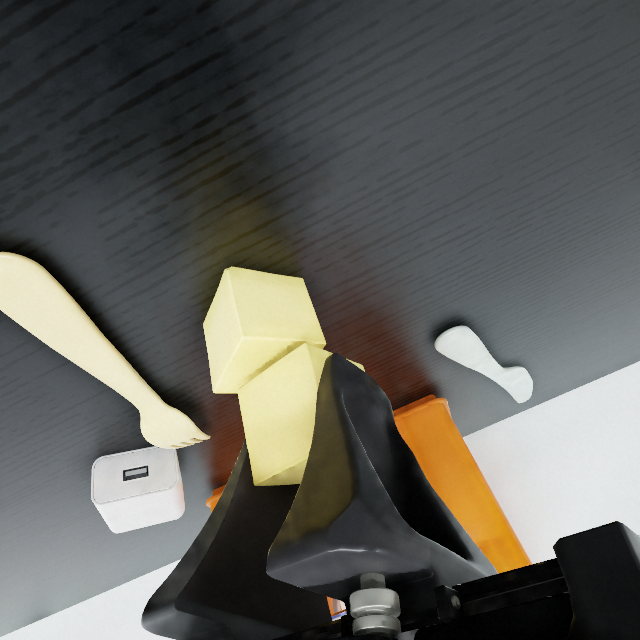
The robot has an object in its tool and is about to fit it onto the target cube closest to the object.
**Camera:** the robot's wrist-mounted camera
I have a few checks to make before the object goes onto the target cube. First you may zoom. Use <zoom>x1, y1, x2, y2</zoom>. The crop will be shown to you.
<zoom>100, 250, 390, 540</zoom>
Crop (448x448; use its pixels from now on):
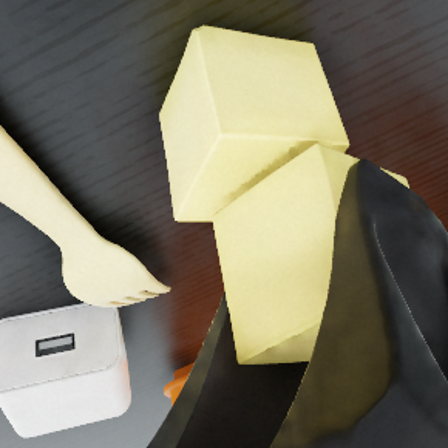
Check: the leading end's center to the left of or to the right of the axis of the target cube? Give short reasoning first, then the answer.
Leading end at (311, 195), target cube at (262, 184)
Gap along the axis ≈ 6.8 mm
Pushed straight on, it lands at (303, 172)
Its miss has a component of 43.3 px right
Scale that way ≈ 4.13 px/mm
Offset = 43.3 / 4.13 = 10.5 mm
Answer: Right
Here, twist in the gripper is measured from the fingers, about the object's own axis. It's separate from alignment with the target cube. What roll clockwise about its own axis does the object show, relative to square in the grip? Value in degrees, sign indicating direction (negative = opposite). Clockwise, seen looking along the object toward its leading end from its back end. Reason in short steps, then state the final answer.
Across its leading end, its midline runs from (262, 227) to (364, 159)
Square in the fingers, that would run from (264, 227) to (362, 159)
So it's rolled about 2° clockwise
Answer: 2
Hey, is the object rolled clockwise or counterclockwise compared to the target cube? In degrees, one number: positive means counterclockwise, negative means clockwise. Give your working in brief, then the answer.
Across its leading end, its midline runs from (262, 227) to (364, 159)
Matched to the target cube, that would run from (281, 229) to (344, 155)
So it's rolled about 20° clockwise
Answer: -20
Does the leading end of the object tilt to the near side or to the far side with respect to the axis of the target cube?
Near side
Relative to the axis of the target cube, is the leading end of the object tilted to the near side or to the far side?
Near side
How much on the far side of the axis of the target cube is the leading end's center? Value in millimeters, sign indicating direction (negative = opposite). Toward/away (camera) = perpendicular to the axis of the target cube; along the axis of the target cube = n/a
-0.1
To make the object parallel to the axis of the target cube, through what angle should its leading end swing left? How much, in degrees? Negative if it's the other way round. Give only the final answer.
3
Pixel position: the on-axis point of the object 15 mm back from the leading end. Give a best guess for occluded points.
(325, 253)
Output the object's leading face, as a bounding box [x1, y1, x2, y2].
[210, 140, 406, 237]
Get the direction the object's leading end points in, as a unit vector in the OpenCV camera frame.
[-0.24, -0.80, 0.56]
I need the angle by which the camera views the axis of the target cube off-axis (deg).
57°
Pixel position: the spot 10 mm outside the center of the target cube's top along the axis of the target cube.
(271, 219)
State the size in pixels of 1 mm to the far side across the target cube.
2.3
